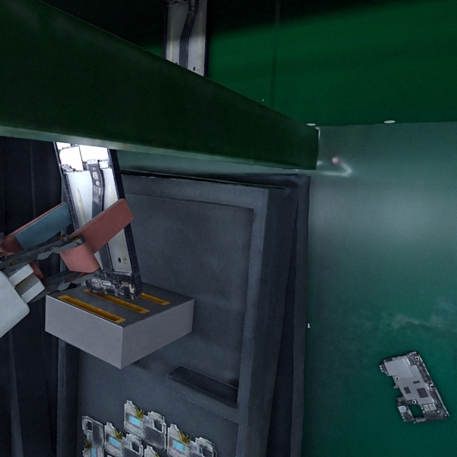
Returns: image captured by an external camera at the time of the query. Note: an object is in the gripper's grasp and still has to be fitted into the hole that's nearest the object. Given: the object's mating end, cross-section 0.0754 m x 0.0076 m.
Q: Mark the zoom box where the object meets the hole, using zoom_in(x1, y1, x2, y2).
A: zoom_in(0, 120, 260, 380)
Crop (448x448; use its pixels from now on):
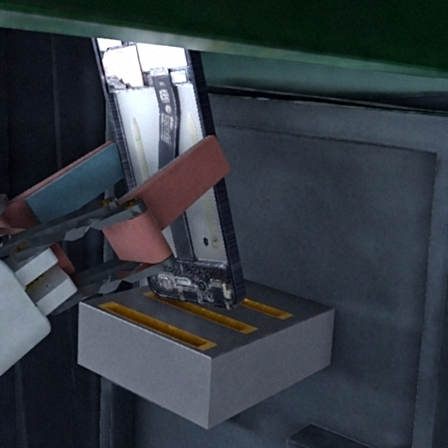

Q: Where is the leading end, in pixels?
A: (197, 301)

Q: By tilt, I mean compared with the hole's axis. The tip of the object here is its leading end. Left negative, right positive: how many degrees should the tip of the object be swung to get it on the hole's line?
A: -13°

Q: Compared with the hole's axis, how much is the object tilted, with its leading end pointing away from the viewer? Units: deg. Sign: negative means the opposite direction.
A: 0

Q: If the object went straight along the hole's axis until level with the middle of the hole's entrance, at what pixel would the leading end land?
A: (197, 310)

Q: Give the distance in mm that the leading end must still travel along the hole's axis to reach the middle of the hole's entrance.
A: 5.6 mm

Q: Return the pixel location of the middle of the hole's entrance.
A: (197, 310)

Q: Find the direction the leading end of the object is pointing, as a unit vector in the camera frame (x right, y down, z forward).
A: [0.13, 0.97, 0.22]

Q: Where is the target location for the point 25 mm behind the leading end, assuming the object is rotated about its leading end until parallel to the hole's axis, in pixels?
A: (199, 259)

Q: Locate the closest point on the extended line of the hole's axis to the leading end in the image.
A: (197, 301)

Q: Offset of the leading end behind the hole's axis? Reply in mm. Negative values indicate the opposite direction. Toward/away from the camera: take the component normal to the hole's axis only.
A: 0.0
